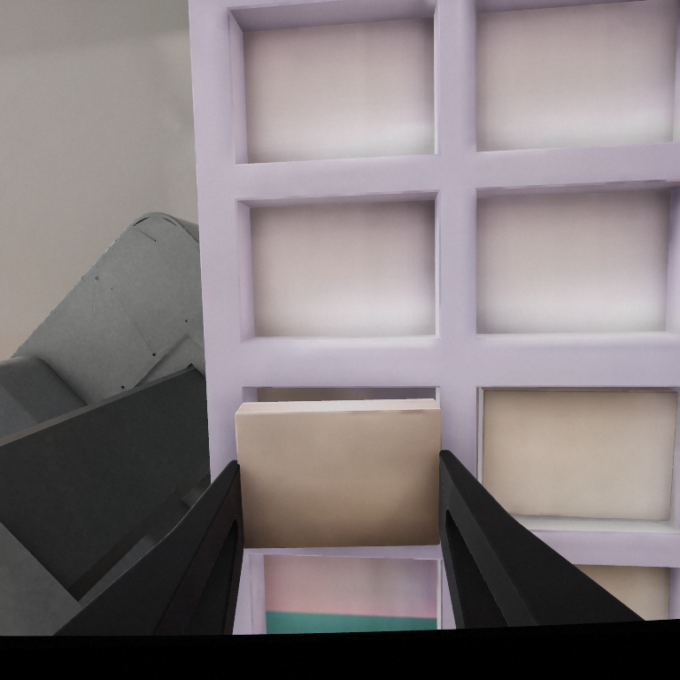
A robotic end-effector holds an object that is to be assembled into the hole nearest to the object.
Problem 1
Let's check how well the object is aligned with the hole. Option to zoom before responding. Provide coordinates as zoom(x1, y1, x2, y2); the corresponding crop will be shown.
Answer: zoom(170, 300, 490, 620)
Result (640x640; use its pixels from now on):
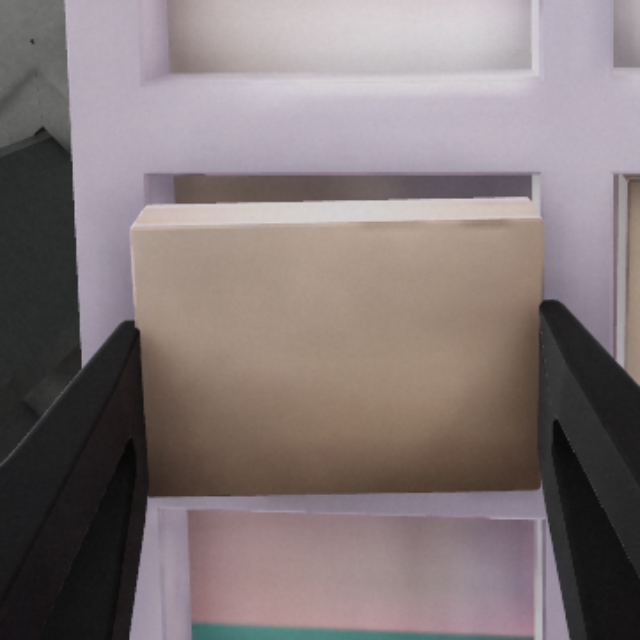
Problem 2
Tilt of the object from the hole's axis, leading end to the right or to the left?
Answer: left
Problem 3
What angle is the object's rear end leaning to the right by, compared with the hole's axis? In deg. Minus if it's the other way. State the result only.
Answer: 6.5
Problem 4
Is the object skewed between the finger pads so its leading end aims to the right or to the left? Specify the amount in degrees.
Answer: right, 0.9 degrees
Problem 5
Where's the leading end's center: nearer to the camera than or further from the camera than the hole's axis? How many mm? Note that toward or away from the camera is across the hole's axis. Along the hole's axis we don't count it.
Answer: further, 0.3 mm
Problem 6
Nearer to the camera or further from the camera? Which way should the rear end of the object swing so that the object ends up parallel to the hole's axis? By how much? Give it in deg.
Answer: nearer, 2.3 degrees
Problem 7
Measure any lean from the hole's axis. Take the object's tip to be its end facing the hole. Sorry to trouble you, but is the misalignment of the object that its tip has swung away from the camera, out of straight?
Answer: No
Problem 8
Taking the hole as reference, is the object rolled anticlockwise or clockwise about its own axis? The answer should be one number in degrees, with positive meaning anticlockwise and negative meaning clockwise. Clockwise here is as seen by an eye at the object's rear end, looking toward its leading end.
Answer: -0.2
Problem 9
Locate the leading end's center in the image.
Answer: (340, 330)
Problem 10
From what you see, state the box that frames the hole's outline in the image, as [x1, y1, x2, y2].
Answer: [145, 173, 543, 457]
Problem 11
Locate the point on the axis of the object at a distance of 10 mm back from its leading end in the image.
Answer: (339, 362)
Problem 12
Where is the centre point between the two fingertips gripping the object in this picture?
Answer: (339, 344)
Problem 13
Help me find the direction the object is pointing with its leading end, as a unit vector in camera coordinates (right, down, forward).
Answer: [0.01, -0.17, 0.99]
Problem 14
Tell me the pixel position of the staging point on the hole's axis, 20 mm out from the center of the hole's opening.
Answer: (326, 367)
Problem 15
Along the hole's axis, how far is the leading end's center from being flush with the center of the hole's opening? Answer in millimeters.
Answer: 5.5 mm
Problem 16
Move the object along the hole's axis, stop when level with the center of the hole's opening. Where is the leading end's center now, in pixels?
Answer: (344, 317)
